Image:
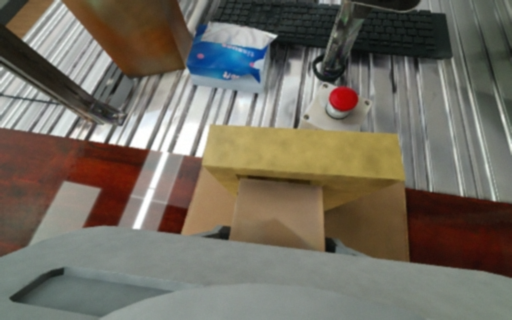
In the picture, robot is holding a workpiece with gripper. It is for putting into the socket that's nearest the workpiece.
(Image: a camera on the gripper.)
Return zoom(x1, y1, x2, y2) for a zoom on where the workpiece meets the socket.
zoom(190, 140, 350, 300)
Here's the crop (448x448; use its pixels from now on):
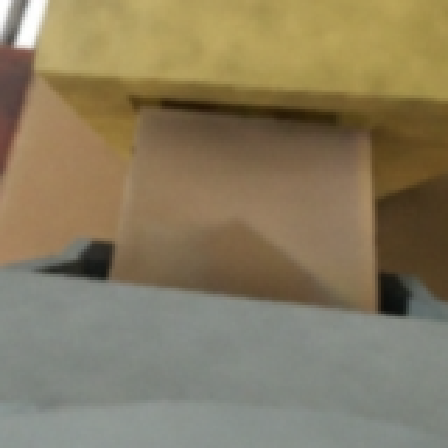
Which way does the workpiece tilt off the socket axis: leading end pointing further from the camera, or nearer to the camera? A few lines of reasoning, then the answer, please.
If it were straight, the workpiece would be seen about 79° from end-on
It's seen about 71° from end-on
Its tail end leans 79 - 71 = 8° nearer to the camera, so its leading end points further from the camera
So: further
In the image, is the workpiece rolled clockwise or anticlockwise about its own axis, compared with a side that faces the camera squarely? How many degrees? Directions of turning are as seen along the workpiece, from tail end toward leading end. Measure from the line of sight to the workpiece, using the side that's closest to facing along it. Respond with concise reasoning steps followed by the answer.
Across its leading end, its midline runs from (152, 143) to (347, 164)
Square to the camera, that would run from (152, 144) to (348, 163)
So it's rolled about 1° clockwise
So: clockwise, 1 degree
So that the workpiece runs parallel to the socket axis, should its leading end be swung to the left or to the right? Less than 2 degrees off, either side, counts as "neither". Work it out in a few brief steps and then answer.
Leading end at (247, 153)
30 mm back along its center line: (239, 258)
If it were straight, that would be at (241, 259)
The difference has a component of 1.7 px to the left
At about 3.64 px/mm, that's 1.7 / 3.64 = 0.5 mm
Its tail end leans asin(0.5 / 30) = 1° that way, so its leading end points to the right
So: neither
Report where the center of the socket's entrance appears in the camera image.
(247, 133)
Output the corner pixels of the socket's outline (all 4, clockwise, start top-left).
(126, 95), (386, 115), (334, 161), (156, 145)
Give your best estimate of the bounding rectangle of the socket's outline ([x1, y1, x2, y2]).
[126, 95, 386, 161]
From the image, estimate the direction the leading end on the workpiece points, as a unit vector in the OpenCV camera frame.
[0.13, -0.87, 0.47]
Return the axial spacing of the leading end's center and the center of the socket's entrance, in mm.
4.7 mm
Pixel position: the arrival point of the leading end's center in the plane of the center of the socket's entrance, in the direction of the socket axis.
(248, 138)
